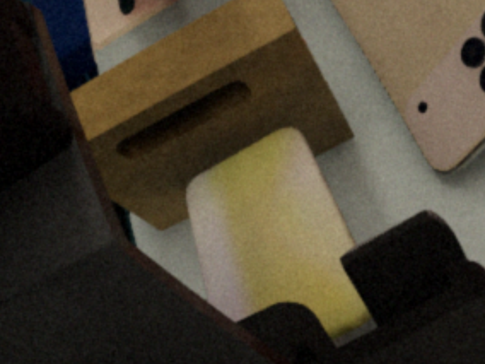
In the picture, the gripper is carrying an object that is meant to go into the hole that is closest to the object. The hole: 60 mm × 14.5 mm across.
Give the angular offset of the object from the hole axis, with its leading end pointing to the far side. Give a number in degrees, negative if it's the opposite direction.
12
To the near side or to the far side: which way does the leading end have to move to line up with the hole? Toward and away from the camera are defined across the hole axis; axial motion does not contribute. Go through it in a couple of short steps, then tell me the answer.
Leading end at (240, 156), hole at (182, 121)
Gap along the axis ≈ 12.1 mm
Pushed straight in, it lands at (233, 133)
Its miss has a component of 26.2 px to the far side
Scale that way ≈ 1.49 px/mm
Offset = 26.2 / 1.49 = 17.6 mm
Answer: near side
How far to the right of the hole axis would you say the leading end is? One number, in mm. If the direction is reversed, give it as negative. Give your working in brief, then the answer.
Leading end at (240, 156), hole at (182, 121)
Gap along the axis ≈ 12.1 mm
Pushed straight in, it lands at (233, 133)
Its miss has a component of 45.1 px right
Scale that way ≈ 2.44 px/mm
Offset = 45.1 / 2.44 = 18.5 mm
Answer: 18.5
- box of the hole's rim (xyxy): [115, 80, 251, 158]
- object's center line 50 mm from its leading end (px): (271, 250)
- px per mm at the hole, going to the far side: 1.6
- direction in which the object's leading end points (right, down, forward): [-0.21, -0.58, 0.79]
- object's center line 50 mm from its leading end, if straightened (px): (276, 263)
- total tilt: 12°
